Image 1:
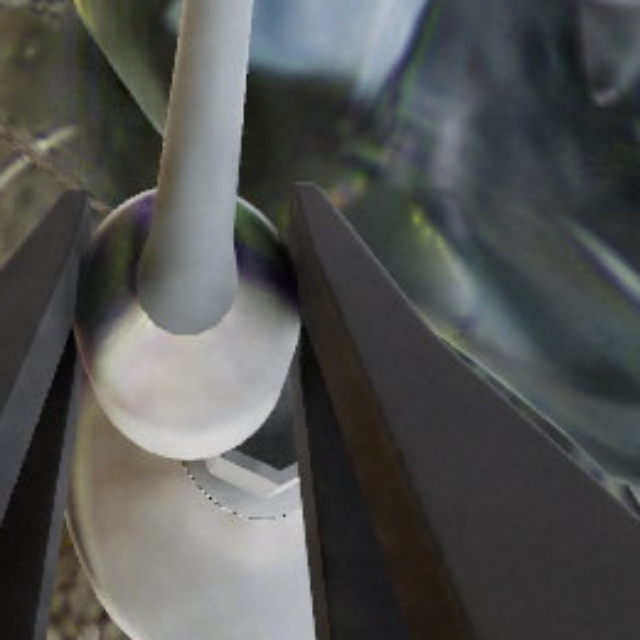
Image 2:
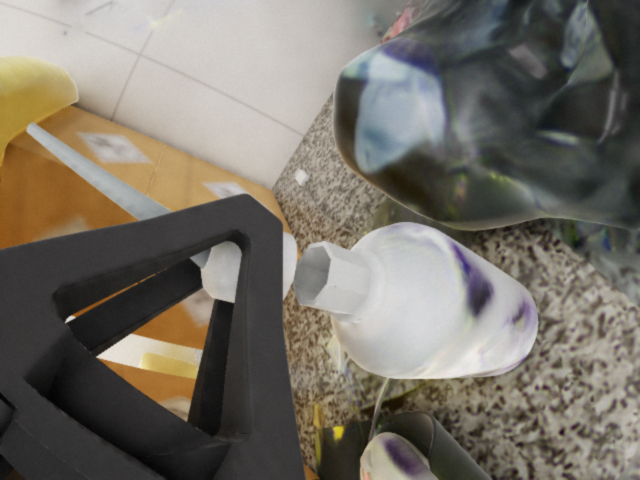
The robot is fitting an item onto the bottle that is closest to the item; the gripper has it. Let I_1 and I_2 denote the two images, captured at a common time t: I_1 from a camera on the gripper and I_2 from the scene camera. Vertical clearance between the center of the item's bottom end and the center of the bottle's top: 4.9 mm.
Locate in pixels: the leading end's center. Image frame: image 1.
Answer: (187, 340)
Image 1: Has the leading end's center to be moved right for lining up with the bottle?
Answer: yes
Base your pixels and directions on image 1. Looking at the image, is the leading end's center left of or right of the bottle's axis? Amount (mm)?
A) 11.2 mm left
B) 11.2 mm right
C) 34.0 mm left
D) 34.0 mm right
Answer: A
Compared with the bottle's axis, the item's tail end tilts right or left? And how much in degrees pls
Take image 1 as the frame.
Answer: left, 3.9°
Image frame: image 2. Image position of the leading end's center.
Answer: (276, 271)
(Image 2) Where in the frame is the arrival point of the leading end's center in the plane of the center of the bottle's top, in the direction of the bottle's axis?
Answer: (289, 275)
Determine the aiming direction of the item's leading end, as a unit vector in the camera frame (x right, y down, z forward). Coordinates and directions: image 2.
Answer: [0.82, 0.29, 0.49]
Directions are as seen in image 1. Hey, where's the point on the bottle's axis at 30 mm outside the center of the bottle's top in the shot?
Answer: (316, 327)
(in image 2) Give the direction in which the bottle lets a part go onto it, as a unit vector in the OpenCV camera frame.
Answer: [0.78, 0.31, 0.54]
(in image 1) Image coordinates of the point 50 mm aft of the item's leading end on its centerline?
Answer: (186, 178)
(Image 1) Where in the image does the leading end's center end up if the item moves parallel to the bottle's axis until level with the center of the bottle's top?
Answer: (184, 349)
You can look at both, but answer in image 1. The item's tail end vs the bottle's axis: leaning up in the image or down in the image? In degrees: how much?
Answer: up, 0.8°
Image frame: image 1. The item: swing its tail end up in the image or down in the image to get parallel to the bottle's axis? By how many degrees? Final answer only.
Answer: down, 0.8°
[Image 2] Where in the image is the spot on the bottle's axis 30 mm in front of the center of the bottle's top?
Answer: (215, 241)
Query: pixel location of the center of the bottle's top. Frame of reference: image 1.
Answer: (274, 390)
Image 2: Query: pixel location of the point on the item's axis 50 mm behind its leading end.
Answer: (117, 223)
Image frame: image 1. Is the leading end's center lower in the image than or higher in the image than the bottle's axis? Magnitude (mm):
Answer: higher, 4.5 mm
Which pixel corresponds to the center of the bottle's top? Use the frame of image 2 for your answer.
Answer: (311, 273)
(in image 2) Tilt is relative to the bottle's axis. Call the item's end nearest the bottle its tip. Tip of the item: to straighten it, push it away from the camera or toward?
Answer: Away
